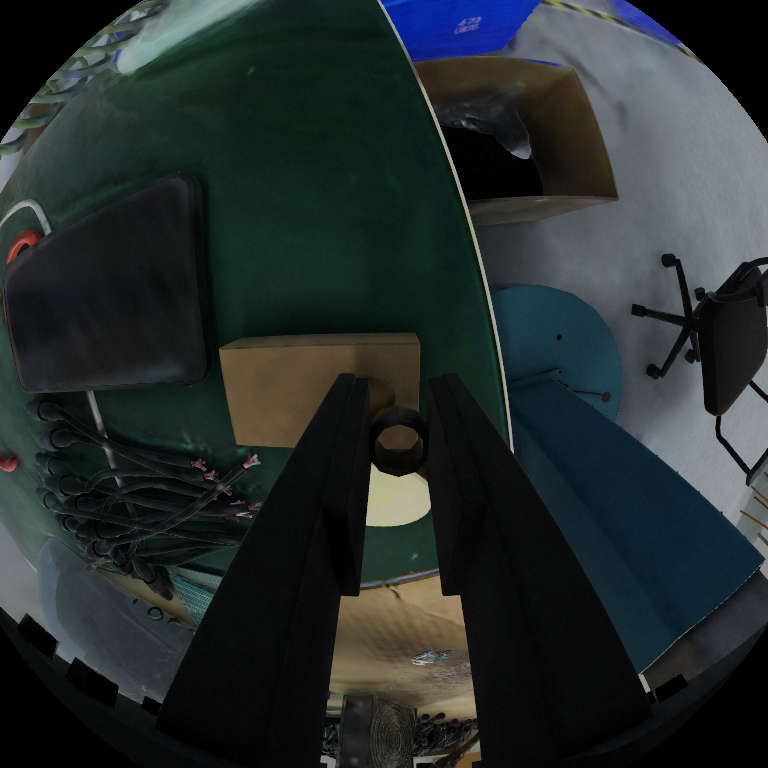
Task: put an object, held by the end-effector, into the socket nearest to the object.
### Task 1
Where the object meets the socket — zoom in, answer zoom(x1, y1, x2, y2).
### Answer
zoom(300, 320, 510, 530)
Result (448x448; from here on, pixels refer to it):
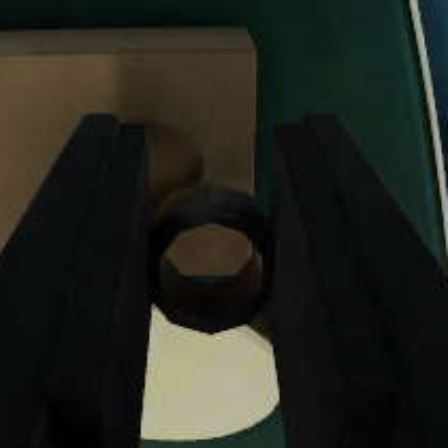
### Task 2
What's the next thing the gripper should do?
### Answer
Swing the object's rear end 9 degrees to the far side, pivoting on its leading end. Shift the object 8.9 mm left and 2.9 mm to the near side. Then slide it straight in.
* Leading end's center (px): (209,240)
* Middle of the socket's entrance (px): (141,176)
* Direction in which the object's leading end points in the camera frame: [0.03, -0.17, 0.98]
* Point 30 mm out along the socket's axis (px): (122,298)
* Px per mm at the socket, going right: 7.4
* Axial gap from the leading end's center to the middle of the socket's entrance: 12.0 mm
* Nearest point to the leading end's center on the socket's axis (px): (135,215)
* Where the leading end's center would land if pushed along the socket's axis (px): (206,199)
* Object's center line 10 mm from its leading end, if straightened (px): (212,284)
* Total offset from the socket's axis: 9.4 mm
